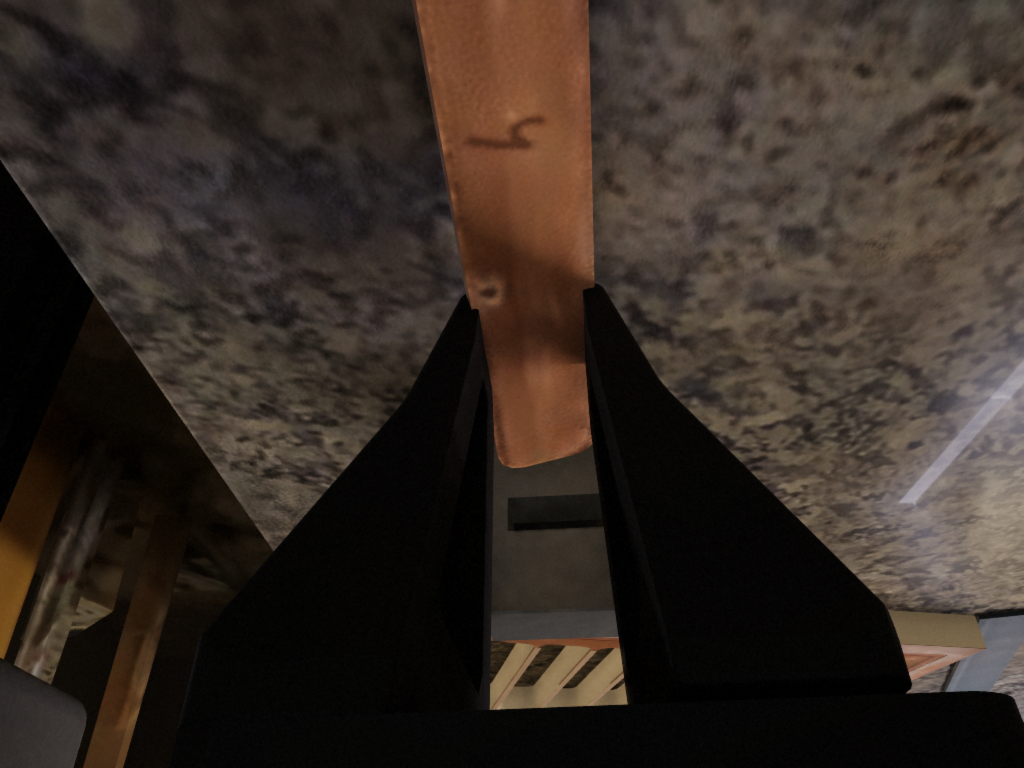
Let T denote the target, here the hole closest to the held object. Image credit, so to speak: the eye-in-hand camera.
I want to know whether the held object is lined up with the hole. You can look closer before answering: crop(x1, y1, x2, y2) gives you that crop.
crop(320, 140, 790, 610)
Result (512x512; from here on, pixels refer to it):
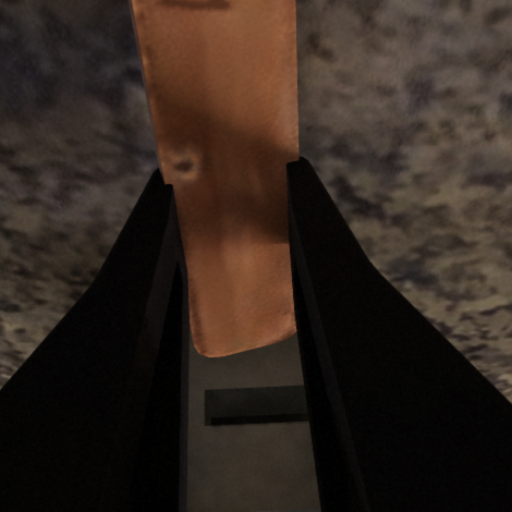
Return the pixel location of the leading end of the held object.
(246, 337)
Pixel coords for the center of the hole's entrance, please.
(256, 405)
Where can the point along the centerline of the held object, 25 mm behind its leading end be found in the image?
(236, 246)
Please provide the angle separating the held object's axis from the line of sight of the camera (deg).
38
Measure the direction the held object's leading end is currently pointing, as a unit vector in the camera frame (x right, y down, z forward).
[0.10, 0.67, 0.73]
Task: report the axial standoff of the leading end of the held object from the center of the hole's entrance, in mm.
30.7
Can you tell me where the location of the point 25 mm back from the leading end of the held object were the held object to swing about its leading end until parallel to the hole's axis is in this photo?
(236, 261)
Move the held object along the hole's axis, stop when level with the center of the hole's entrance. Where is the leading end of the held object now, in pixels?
(255, 407)
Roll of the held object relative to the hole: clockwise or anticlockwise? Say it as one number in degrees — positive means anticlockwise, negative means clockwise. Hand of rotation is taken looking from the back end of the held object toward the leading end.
14
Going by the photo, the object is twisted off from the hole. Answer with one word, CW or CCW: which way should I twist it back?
CW
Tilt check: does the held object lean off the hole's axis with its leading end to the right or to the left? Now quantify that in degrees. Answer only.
1° left
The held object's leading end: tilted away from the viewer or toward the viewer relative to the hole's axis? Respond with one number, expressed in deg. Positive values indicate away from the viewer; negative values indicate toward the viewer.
-7
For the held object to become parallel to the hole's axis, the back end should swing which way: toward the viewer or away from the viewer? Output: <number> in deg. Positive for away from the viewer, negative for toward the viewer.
-7
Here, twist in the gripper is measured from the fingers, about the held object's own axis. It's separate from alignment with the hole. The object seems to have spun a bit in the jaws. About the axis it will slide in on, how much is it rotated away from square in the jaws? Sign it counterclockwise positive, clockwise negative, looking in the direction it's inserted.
13°
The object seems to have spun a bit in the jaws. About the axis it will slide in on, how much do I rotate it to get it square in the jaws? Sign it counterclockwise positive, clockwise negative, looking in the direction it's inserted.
-13°
